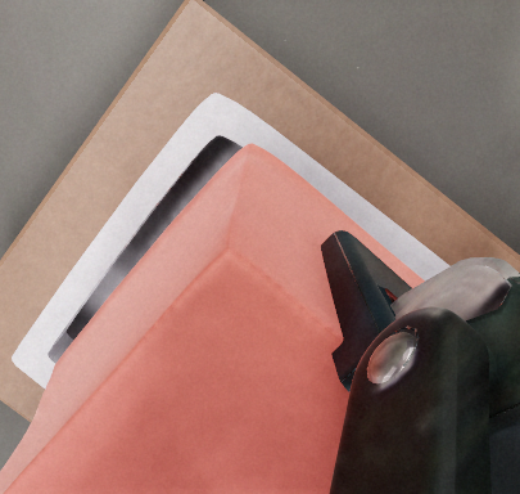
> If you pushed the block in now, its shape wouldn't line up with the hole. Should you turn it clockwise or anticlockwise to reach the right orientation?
Turn it anticlockwise.
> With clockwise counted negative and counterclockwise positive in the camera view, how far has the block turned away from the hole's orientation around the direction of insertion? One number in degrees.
-3°
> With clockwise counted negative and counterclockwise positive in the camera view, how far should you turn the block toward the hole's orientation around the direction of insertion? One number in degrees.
+3°
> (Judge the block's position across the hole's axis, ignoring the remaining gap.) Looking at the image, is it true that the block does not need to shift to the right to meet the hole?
Yes
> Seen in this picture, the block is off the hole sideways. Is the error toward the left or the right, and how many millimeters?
Toward the right, 4.8 mm
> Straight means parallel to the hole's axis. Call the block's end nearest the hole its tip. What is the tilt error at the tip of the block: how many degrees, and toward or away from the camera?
5° toward the camera
